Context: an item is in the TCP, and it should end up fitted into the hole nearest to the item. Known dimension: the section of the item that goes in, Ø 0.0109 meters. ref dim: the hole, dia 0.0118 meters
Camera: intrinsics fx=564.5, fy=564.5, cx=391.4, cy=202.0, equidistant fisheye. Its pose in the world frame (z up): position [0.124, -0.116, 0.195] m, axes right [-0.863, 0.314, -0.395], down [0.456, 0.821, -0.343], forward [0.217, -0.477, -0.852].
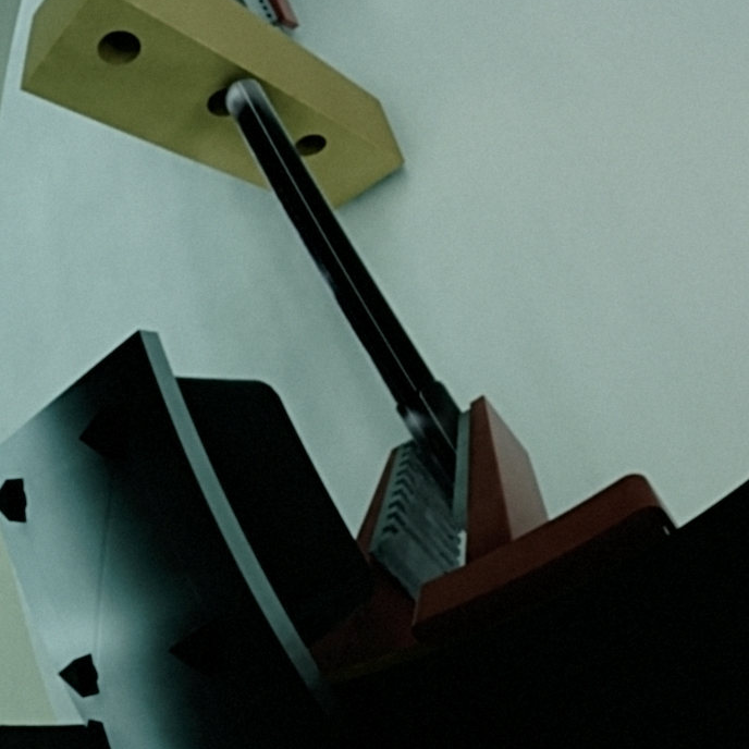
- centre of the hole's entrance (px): (226, 103)
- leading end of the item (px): (239, 90)
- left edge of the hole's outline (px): (207, 107)
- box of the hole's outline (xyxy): [207, 89, 245, 116]
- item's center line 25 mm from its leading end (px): (275, 154)
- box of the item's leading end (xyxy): [222, 76, 256, 103]
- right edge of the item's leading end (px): (256, 83)
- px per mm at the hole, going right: 3.3
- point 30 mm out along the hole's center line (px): (242, 182)
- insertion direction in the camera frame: [-0.31, -0.82, 0.48]
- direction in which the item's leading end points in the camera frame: [-0.51, -0.78, 0.35]
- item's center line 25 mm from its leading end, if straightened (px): (254, 157)
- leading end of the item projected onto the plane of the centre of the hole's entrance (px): (238, 81)

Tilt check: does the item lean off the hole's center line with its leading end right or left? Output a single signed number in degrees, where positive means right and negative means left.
-13

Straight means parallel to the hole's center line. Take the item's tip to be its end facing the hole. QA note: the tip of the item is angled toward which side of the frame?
Left

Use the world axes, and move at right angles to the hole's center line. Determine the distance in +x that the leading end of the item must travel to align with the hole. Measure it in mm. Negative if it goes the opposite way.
8.0

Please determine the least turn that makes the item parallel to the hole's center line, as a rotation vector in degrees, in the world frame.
[10, 0, -9]

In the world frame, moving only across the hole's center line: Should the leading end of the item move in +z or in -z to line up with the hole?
-z

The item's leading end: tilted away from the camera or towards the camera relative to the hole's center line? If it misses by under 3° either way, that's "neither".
towards

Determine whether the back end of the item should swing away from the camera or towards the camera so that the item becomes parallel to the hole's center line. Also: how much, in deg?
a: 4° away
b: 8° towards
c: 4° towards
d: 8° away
c

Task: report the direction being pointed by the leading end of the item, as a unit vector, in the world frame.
[0.16, -0.97, 0.17]

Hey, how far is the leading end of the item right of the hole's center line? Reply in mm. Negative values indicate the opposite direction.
4.7

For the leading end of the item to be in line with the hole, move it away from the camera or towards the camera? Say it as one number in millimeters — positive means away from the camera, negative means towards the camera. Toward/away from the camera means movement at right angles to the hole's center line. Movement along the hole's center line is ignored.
8.0

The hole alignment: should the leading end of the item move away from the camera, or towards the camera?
away
